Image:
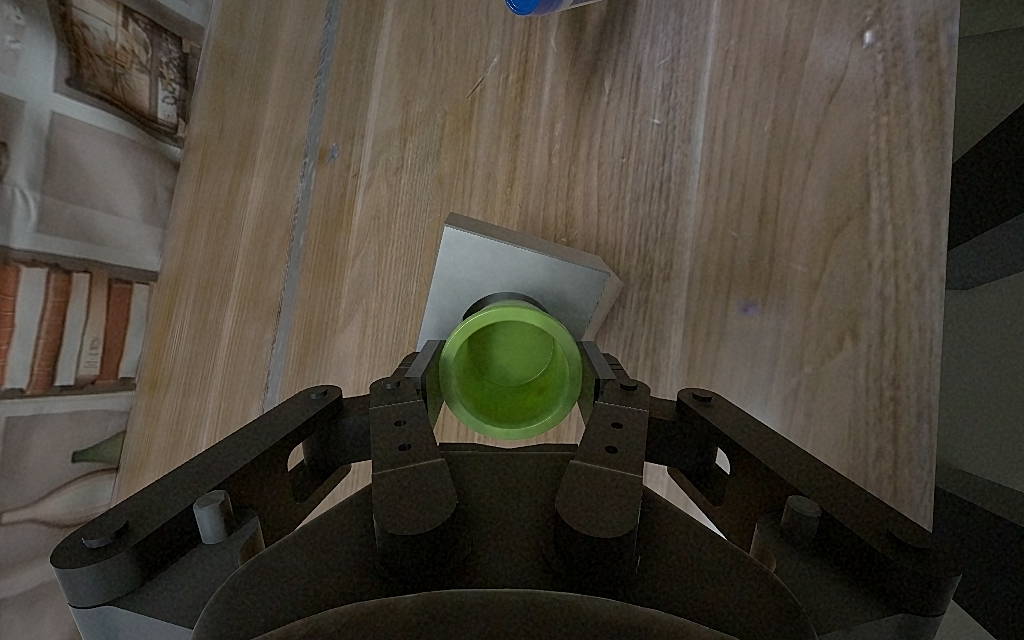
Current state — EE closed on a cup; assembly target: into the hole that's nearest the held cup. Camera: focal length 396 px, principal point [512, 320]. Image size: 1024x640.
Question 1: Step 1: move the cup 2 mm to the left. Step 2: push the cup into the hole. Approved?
Not yet. Tilt the cup's back end 10 degrees away from the viewer, pivoting on its leading end. Then make that move, and guide it straight in.

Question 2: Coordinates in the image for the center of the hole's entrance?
[506, 336]

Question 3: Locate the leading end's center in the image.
[511, 343]

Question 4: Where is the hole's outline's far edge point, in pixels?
[507, 377]

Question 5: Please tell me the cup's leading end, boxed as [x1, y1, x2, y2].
[465, 299, 556, 385]

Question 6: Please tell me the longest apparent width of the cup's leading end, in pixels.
92 px

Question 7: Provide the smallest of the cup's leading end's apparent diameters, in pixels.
86 px

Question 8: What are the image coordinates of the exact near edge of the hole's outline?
[505, 291]

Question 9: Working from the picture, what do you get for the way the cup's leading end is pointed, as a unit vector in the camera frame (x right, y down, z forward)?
[0.00, -0.28, 0.96]

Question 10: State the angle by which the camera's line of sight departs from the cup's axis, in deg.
20 degrees

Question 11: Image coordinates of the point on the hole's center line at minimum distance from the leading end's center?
[506, 343]

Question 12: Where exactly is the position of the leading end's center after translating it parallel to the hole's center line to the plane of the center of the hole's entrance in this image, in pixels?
[510, 336]

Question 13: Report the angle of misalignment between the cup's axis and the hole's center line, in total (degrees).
10 degrees
